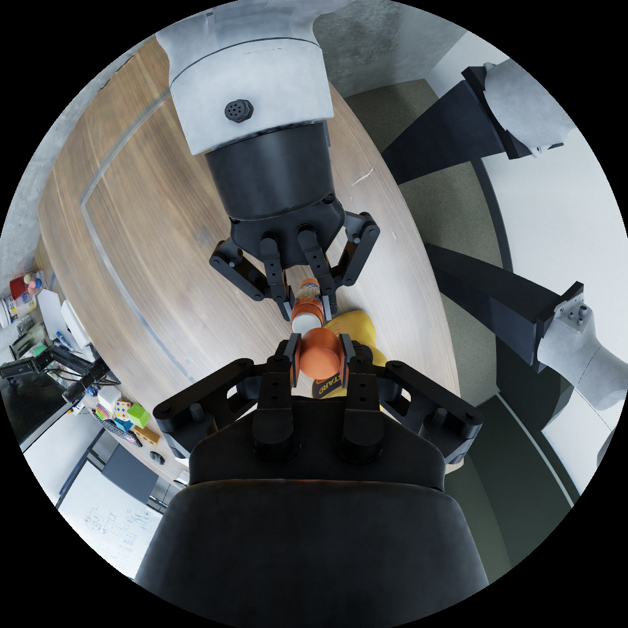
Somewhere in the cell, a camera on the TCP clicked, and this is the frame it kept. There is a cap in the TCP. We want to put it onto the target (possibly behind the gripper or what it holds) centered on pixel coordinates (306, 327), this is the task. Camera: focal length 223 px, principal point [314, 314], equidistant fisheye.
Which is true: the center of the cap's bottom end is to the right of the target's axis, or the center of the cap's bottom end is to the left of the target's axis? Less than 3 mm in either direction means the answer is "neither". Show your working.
Leading end at [319, 344], target at [306, 327]
Gap along the axis ≈ 15.6 mm
Pushed straight on, it lands at [319, 333]
Its miss has a component of 14.1 px to the right
Scale that way ≈ 1.28 px/mm
Offset = 14.1 / 1.28 = 11.0 mm
Answer: right
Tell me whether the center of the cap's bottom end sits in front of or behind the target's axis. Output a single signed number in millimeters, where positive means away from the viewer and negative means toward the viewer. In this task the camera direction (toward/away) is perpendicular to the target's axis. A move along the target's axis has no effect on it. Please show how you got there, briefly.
Leading end at [319, 344], target at [306, 327]
Gap along the axis ≈ 15.6 mm
Pushed straight on, it lands at [319, 333]
Its miss has a component of 5.6 px away from the viewer
Scale that way ≈ 1.12 px/mm
Offset = 5.6 / 1.12 = 5.0 mm
Answer: +5.0
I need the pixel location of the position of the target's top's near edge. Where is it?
[306, 313]
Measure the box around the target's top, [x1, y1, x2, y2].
[291, 314, 320, 339]
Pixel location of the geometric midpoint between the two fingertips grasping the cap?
[320, 349]
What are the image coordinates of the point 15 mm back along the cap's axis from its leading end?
[319, 355]
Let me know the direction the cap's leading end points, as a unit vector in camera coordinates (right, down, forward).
[0.03, -0.41, 0.91]
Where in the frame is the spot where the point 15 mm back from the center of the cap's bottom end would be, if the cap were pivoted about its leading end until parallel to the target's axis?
[319, 355]
